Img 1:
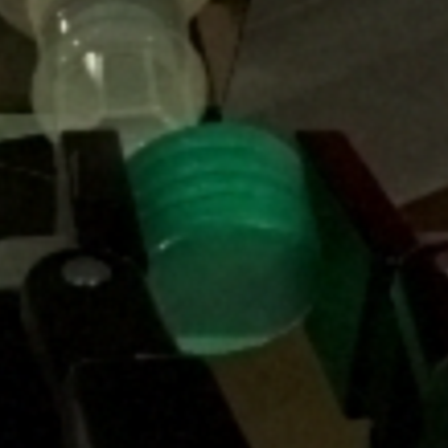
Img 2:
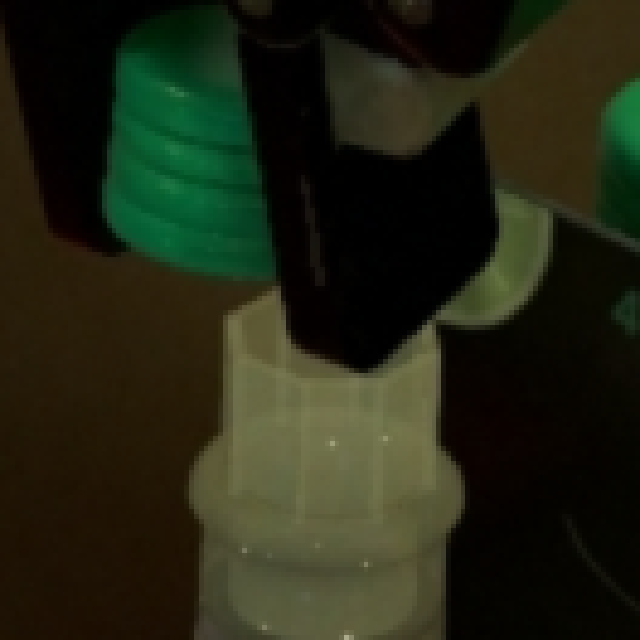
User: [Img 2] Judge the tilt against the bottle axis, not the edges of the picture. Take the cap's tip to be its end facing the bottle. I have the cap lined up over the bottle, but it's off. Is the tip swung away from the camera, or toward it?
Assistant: Toward the camera.
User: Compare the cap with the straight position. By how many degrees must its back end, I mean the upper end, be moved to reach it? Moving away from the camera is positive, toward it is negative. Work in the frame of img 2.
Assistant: -5°
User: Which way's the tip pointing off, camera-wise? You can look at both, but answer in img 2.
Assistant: Toward the camera.
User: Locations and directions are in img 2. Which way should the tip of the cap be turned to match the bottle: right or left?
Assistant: Right
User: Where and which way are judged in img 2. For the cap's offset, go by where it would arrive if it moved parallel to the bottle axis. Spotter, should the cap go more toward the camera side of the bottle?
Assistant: Yes
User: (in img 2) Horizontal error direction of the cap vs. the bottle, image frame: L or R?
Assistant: L
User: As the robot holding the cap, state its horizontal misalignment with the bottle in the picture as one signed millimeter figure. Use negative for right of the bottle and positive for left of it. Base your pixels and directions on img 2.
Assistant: +9 mm
